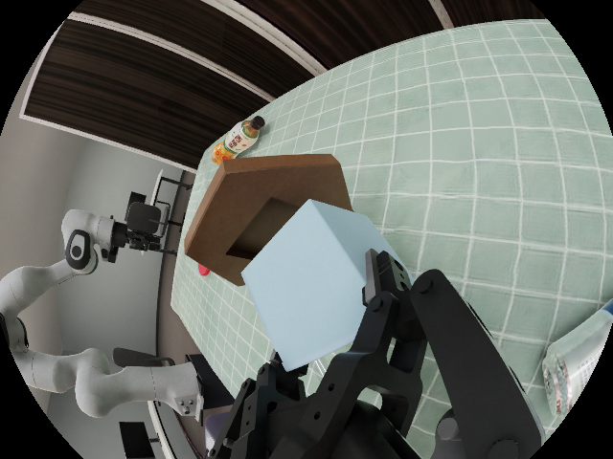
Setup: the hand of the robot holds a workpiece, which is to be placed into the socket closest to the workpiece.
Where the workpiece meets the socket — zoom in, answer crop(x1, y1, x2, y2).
crop(140, 10, 510, 380)
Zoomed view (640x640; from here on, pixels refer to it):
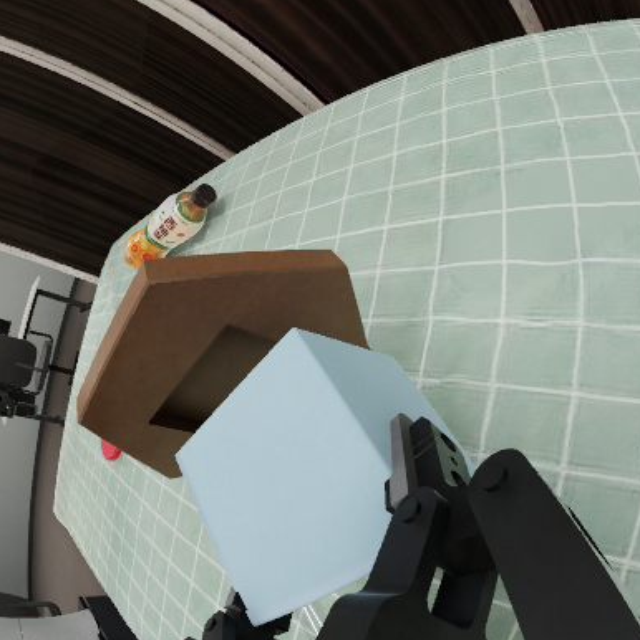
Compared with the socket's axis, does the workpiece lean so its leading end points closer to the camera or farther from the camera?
closer
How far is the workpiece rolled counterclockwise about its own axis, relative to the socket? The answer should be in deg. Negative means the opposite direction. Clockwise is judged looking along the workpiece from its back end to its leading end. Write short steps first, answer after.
Across its leading end, its midline runs from (240, 456) to (350, 342)
Matched to the socket, that would run from (239, 456) to (350, 343)
So it's rolled about 1° counterclockwise
So: 1
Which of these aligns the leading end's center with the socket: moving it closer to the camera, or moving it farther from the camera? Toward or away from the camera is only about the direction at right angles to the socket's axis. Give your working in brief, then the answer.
Leading end at (289, 406), socket at (240, 394)
Gap along the axis ≈ 36.2 mm
Pushed straight in, it lands at (258, 345)
Its miss has a component of 37.1 px closer to the camera
Scale that way ≈ 1.37 px/mm
Offset = 37.1 / 1.37 = 27.1 mm
So: farther
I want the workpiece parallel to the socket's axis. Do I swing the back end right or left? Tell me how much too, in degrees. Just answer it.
4 degrees left
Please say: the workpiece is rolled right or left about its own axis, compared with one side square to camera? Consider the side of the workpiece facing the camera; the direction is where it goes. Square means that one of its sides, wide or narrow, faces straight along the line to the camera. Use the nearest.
left
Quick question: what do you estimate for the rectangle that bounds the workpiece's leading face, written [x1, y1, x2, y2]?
[169, 321, 394, 460]
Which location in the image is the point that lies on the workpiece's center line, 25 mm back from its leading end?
(320, 459)
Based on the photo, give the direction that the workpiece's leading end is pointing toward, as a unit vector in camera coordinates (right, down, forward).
[-0.45, -0.75, 0.48]
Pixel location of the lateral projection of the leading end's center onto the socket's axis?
(264, 453)
